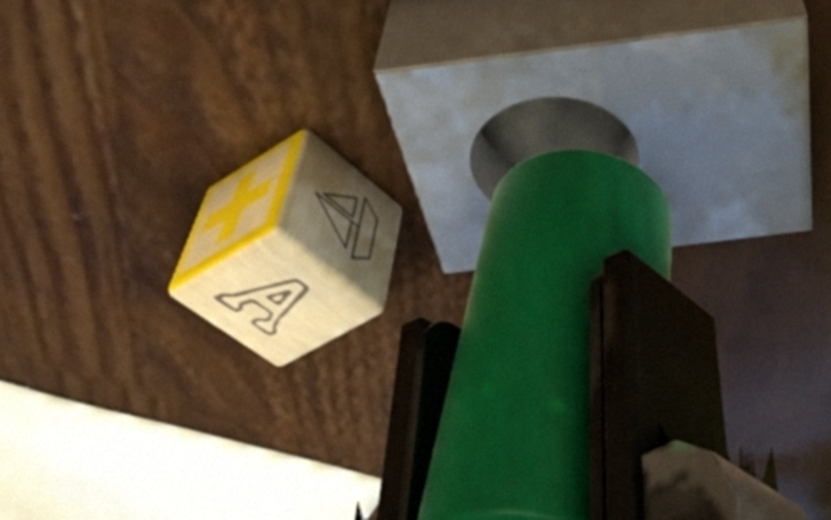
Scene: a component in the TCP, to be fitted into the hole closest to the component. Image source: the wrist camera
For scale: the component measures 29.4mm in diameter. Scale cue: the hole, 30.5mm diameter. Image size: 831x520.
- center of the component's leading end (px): (581, 213)
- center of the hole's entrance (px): (554, 162)
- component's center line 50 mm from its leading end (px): (543, 506)
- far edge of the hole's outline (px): (555, 222)
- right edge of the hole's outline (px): (639, 162)
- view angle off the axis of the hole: 42°
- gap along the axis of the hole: 19.4 mm
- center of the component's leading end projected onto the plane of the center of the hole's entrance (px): (580, 134)

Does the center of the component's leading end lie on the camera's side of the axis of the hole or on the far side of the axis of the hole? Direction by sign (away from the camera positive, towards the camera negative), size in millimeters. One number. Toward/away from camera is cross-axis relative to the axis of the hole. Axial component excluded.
-6.6

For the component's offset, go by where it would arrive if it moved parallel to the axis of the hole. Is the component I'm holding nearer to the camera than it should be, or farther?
It's nearer than it should be.

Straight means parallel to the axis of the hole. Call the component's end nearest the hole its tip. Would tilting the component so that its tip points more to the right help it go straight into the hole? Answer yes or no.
no

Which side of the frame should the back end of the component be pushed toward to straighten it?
Right

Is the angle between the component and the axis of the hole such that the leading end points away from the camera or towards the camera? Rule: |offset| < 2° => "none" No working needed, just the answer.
none
